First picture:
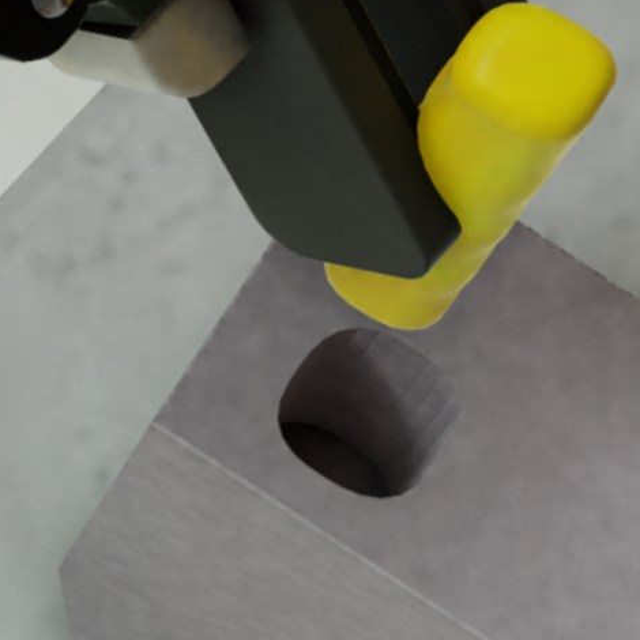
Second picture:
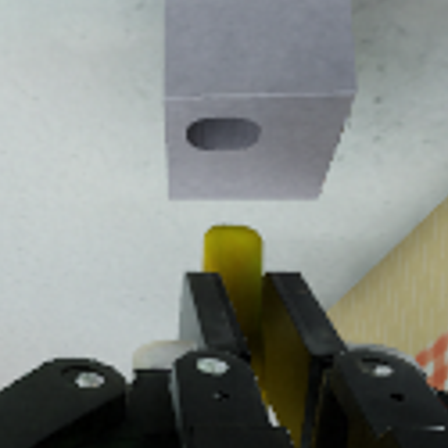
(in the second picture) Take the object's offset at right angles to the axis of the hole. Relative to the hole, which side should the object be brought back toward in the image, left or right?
Left
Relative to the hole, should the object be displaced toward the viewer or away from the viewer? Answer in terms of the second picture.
Away from the viewer
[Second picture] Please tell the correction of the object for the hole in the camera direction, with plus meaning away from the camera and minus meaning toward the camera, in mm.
+6 mm
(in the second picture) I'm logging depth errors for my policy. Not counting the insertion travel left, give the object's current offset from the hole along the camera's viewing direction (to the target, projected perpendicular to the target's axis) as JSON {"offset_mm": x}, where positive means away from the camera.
{"offset_mm": -6}
